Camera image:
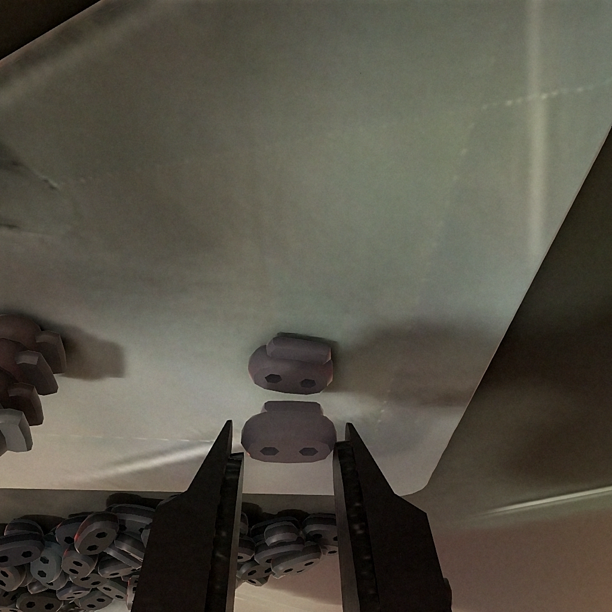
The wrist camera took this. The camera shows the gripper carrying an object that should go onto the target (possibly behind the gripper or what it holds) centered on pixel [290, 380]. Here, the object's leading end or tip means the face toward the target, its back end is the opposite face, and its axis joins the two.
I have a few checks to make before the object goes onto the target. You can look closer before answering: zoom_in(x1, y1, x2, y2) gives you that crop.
zoom_in(230, 320, 390, 480)
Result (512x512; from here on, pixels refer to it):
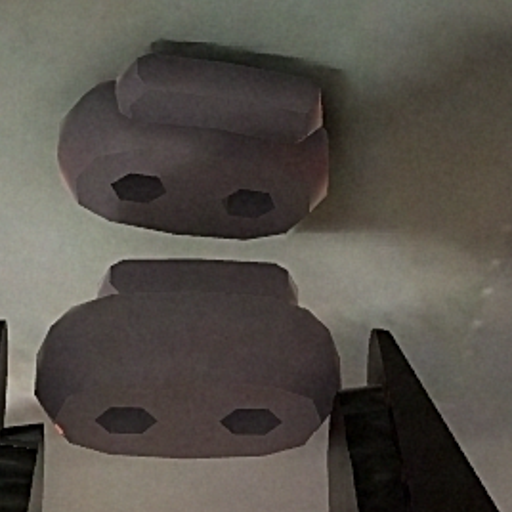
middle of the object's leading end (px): (189, 332)
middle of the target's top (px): (193, 195)
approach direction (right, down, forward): [0.00, -0.77, 0.64]
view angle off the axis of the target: 57.3°
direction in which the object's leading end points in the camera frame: [-0.01, -0.76, 0.65]

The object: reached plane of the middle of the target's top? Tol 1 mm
no
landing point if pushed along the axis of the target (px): (191, 181)

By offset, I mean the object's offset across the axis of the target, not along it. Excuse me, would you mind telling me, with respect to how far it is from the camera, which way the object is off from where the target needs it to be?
Too near the camera

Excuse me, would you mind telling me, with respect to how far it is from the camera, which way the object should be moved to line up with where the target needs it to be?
Farther from the camera

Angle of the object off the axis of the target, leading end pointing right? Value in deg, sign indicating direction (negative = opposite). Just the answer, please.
-0.5
